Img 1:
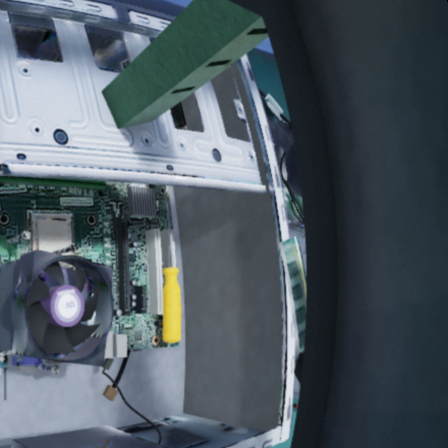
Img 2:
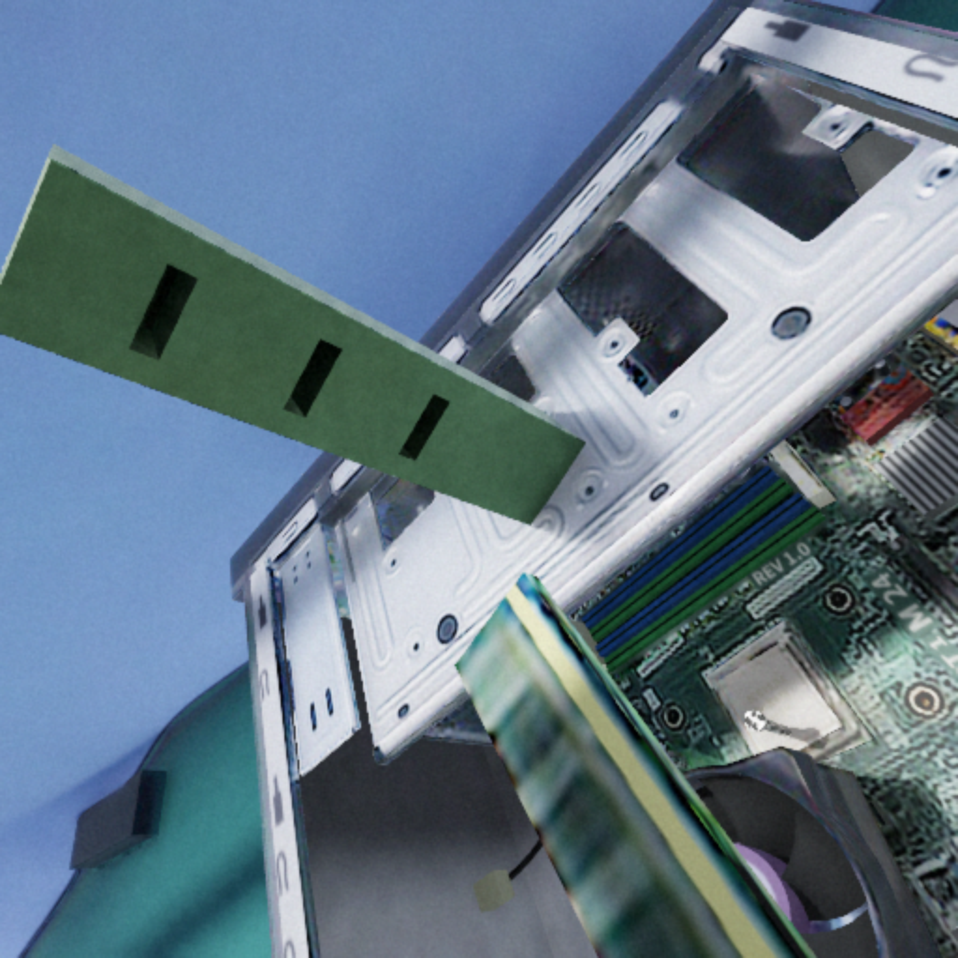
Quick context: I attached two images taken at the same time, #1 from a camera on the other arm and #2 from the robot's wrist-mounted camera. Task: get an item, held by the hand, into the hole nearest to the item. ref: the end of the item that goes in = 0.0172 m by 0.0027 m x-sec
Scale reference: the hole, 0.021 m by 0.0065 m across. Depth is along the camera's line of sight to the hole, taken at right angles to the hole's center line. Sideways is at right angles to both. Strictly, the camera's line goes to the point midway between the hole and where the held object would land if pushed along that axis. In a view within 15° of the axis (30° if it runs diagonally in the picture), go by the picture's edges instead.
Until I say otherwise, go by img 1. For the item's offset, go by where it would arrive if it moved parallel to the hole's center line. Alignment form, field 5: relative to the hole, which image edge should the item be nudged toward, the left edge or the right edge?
Left edge
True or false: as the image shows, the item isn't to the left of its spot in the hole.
True
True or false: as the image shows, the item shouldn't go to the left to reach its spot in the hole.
False
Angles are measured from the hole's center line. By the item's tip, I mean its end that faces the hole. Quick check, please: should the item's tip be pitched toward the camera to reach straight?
Yes
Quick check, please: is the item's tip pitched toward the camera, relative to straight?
No
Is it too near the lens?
Yes
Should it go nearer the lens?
No
